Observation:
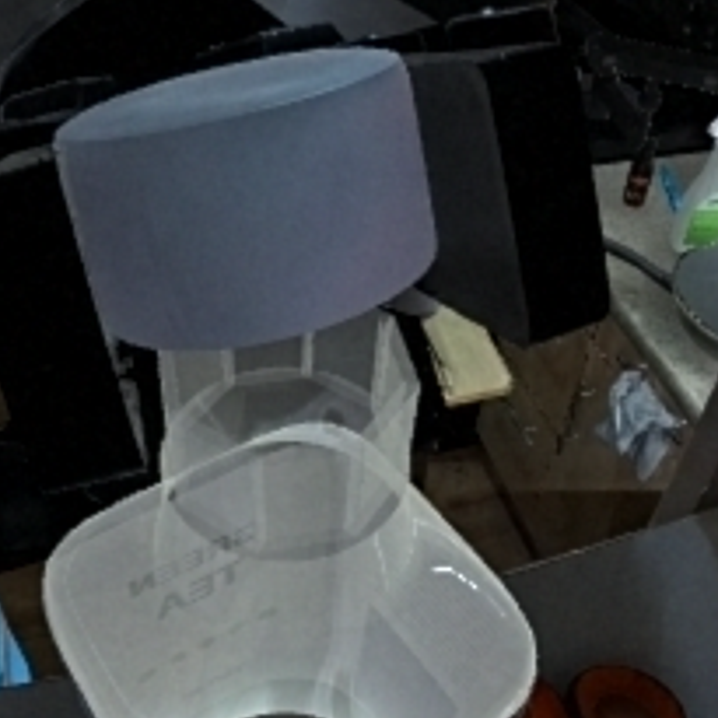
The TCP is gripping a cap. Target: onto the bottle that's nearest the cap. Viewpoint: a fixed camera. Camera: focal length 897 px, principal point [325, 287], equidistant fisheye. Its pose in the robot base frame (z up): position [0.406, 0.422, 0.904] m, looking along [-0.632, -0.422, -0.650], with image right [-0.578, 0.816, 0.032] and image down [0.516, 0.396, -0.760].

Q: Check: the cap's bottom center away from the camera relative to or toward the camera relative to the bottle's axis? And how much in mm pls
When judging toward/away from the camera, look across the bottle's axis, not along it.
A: away, 2.4 mm

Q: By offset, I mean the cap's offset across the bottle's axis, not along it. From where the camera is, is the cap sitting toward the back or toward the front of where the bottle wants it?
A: back

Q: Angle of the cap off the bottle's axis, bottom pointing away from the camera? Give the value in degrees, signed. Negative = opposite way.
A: -19

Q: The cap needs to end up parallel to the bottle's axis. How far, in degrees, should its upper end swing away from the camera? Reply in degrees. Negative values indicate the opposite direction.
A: -19

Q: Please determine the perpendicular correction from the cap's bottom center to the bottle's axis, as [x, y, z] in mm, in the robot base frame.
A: [0.9, 2.8, 0.0]

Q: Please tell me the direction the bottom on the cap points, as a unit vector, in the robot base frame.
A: [0.13, 0.36, -0.92]

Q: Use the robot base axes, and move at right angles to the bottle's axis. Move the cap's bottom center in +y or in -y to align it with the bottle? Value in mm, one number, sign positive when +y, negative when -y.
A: 2.8

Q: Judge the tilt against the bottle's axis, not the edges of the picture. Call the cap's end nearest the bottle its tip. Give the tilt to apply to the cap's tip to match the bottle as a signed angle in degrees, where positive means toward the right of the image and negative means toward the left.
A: -12°

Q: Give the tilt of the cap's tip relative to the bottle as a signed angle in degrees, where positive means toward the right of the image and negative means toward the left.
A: +12°

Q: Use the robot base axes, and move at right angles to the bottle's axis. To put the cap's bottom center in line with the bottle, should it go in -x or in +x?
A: +x
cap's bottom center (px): [267, 271]
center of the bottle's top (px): [285, 363]
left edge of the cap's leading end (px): [103, 304]
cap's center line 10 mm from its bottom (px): [242, 163]
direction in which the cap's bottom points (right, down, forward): [0.19, 0.91, 0.37]
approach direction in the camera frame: [-0.03, 0.76, 0.65]
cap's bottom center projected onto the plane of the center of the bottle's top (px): [268, 345]
